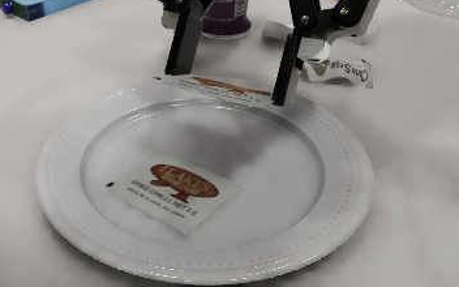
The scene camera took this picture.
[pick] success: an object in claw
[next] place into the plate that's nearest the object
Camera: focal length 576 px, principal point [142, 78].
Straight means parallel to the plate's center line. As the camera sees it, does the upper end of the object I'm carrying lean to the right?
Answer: Yes
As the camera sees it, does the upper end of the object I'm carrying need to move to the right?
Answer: No
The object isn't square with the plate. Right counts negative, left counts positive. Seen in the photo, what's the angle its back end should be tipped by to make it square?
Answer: 8°
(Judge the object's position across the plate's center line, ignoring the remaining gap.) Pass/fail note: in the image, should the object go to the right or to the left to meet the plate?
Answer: To the left
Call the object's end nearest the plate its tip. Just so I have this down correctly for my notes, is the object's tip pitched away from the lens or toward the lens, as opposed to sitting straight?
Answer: Toward
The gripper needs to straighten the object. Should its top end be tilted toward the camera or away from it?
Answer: toward
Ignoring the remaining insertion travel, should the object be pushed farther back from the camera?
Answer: No.
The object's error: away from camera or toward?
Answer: Away from the camera.
